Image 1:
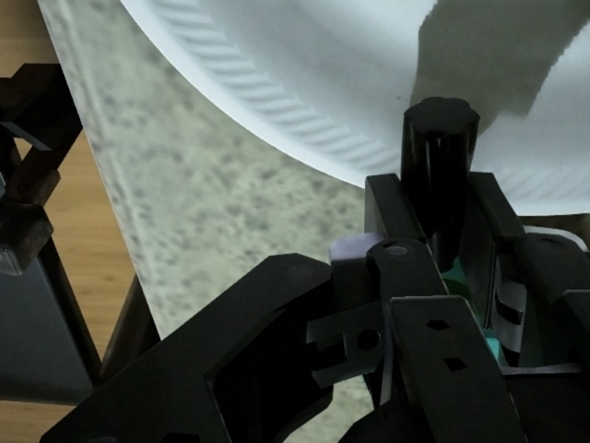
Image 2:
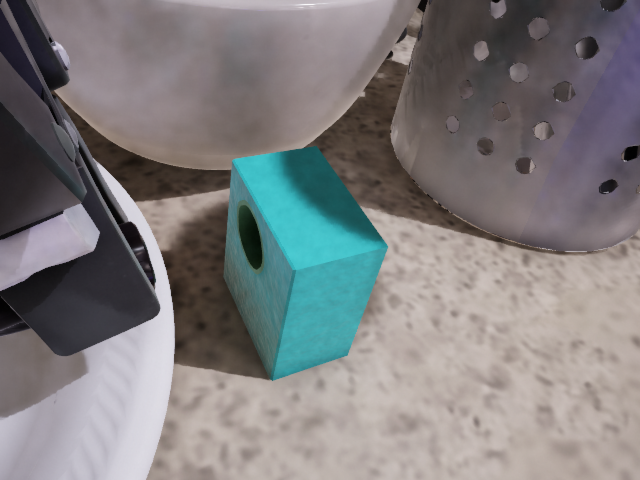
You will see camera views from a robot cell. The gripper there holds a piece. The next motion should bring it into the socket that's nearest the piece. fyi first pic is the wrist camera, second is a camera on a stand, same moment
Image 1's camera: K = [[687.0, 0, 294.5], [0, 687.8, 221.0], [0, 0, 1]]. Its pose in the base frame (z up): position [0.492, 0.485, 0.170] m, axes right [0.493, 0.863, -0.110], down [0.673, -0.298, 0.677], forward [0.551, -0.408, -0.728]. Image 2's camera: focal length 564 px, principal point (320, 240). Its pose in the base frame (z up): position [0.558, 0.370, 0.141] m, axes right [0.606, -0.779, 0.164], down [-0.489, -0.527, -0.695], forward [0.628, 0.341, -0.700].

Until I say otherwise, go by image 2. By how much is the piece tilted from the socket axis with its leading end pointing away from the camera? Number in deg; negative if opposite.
-4
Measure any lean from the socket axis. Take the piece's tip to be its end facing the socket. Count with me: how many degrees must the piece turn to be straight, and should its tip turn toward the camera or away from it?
4 degrees, away from the camera.
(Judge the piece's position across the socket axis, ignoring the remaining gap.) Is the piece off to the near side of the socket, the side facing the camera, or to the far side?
near
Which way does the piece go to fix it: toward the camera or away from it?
Away from the camera, 14 mm.
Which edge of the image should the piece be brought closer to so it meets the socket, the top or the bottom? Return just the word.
bottom
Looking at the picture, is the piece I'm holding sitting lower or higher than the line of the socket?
higher
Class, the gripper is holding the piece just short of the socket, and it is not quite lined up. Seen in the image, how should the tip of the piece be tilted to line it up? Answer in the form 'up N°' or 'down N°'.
down 3°
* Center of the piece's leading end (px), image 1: (425, 257)
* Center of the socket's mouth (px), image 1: (447, 299)
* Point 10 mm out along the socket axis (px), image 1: (450, 276)
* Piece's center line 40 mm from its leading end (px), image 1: (437, 118)
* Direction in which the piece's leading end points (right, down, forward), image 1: [0.05, 0.79, 0.61]
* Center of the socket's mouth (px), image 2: (249, 237)
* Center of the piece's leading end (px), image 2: (147, 256)
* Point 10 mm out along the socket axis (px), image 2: (212, 245)
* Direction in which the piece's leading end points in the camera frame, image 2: [0.90, -0.26, 0.35]
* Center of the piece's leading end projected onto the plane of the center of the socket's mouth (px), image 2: (265, 230)
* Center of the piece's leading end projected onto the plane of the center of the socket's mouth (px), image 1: (419, 327)
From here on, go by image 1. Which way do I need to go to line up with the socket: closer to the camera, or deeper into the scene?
Deeper into the scene.
